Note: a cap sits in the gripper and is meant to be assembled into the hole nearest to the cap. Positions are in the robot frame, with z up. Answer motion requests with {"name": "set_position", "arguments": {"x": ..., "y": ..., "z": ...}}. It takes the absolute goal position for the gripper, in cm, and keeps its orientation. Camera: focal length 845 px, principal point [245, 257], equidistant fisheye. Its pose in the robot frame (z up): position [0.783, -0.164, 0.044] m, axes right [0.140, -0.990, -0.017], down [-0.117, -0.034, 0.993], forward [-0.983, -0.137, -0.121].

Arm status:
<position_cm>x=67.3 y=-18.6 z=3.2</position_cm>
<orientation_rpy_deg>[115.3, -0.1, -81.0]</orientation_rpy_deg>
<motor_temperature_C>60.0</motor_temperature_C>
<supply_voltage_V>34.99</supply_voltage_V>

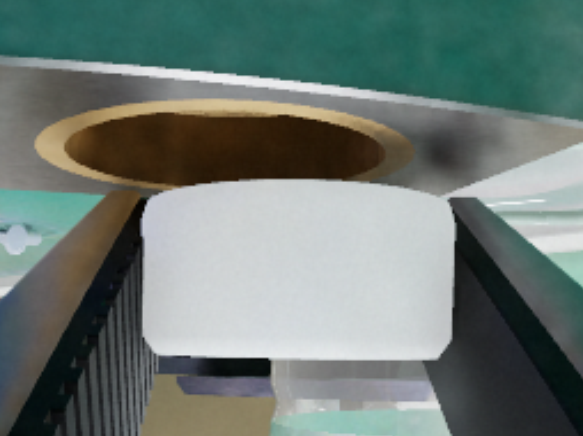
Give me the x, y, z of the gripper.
x=67.3 y=-18.6 z=3.2
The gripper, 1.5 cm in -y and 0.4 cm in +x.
{"name": "set_position", "arguments": {"x": 67.7, "y": -20.1, "z": 3.2}}
